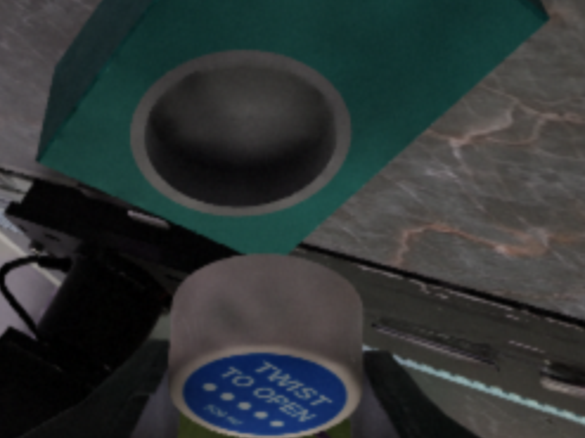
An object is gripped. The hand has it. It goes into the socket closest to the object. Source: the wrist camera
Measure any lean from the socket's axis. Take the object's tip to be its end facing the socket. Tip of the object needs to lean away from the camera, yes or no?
Yes
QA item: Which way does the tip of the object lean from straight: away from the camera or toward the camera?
The tip leans 2° toward the camera.
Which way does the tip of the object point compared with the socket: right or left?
Right
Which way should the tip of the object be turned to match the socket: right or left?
Left
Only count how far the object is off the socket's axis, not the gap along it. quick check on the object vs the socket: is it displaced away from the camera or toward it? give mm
away from the camera, 10.9 mm
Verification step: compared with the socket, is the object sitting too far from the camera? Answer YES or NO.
YES
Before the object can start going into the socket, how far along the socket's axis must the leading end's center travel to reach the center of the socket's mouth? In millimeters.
29.8 mm
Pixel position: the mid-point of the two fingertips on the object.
[269, 323]
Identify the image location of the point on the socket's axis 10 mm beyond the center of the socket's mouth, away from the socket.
[242, 179]
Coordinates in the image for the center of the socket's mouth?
[241, 140]
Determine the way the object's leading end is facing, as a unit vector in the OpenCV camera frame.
[0.00, -0.80, 0.60]
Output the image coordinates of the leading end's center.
[267, 313]
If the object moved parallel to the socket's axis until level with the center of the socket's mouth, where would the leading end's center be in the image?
[258, 183]
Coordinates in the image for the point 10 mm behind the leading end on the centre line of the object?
[265, 366]
